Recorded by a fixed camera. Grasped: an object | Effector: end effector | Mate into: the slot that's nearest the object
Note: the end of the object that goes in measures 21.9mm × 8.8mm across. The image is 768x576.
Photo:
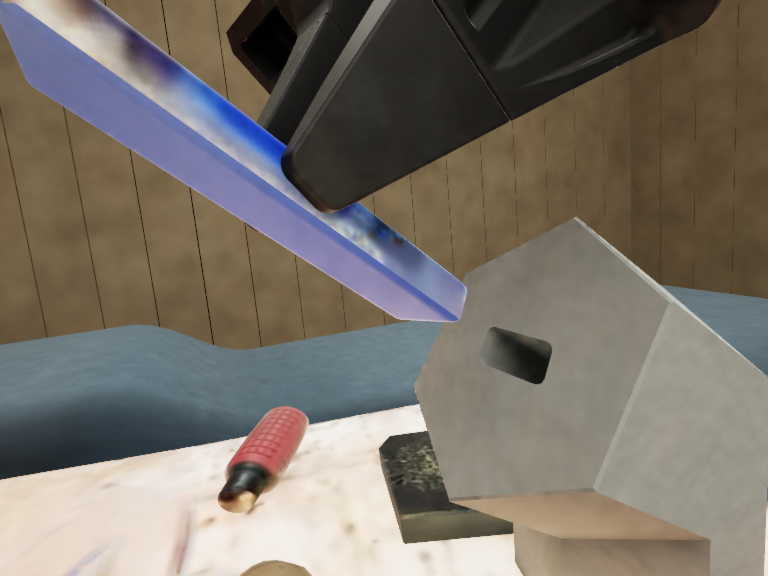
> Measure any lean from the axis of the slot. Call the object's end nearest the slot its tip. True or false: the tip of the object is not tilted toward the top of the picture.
True

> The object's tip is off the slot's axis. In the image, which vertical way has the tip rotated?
Down

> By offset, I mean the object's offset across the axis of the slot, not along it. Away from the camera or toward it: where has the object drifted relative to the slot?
Away from it

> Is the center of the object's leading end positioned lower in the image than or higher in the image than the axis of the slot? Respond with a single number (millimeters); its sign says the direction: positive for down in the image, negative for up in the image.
-0.5

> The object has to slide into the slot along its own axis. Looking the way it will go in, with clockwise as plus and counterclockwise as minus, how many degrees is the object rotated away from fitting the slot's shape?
-11°

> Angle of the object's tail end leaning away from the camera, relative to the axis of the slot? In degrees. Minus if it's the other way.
-5

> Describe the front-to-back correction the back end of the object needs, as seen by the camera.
Leaning away from the camera
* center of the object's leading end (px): [433, 305]
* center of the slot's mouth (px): [513, 353]
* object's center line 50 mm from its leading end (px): [228, 162]
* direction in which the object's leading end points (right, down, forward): [0.71, 0.48, 0.52]
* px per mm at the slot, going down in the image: 4.4
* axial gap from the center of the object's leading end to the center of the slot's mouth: 22.9 mm
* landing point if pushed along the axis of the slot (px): [505, 346]
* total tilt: 6 deg
